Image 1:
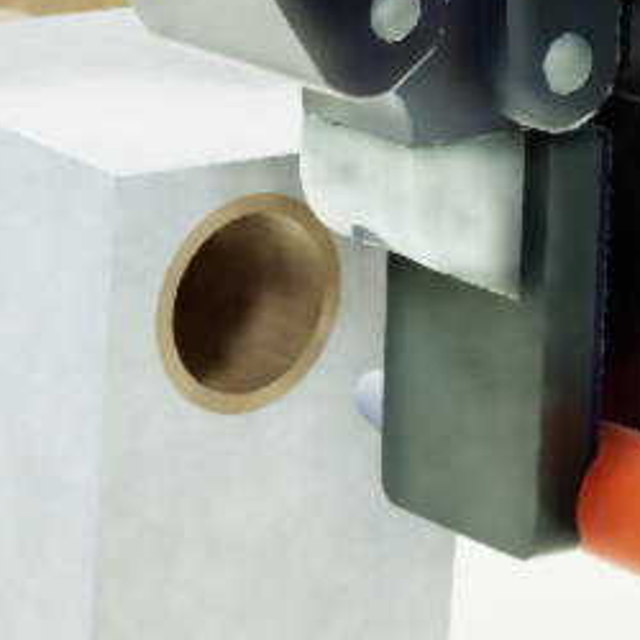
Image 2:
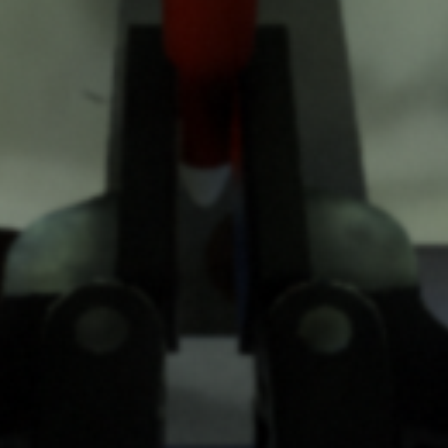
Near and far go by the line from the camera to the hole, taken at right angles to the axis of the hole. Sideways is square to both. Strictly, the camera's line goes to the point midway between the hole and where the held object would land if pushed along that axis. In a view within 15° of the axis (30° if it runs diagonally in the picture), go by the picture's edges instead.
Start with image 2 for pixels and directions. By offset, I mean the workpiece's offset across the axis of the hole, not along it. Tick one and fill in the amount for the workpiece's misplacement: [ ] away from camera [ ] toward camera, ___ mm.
Away from camera, 7.4 mm
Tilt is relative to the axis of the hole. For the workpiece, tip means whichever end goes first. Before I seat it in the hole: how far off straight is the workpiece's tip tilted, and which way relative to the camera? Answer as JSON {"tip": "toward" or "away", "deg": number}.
{"tip": "away", "deg": 2}
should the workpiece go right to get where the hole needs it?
yes
